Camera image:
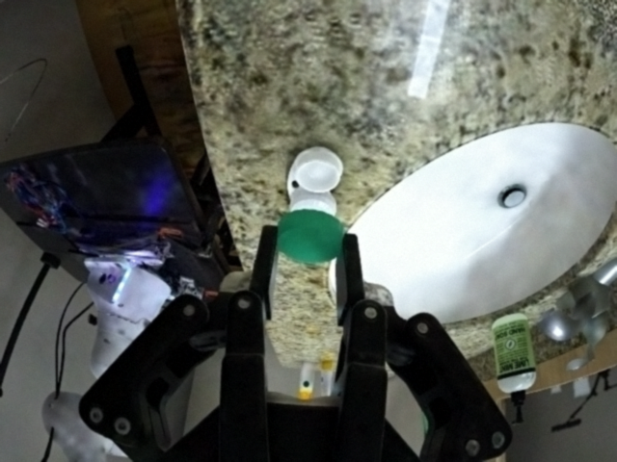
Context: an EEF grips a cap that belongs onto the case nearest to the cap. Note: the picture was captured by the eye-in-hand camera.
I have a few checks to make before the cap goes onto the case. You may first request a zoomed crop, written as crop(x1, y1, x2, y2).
crop(210, 80, 410, 280)
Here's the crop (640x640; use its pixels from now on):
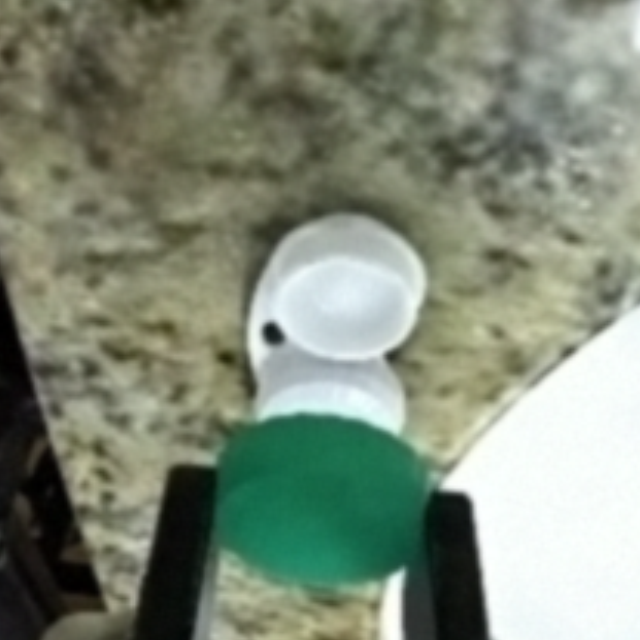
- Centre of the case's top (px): [343, 310]
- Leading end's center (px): [323, 483]
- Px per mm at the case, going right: 5.5
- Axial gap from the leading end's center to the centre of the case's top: 45.8 mm
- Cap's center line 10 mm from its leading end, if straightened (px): [317, 542]
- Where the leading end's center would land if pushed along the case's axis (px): [347, 276]
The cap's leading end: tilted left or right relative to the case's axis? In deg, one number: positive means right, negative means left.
1
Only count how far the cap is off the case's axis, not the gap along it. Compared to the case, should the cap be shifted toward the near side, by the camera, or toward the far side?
Toward the far side, 8.3 mm.
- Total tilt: 1 degree
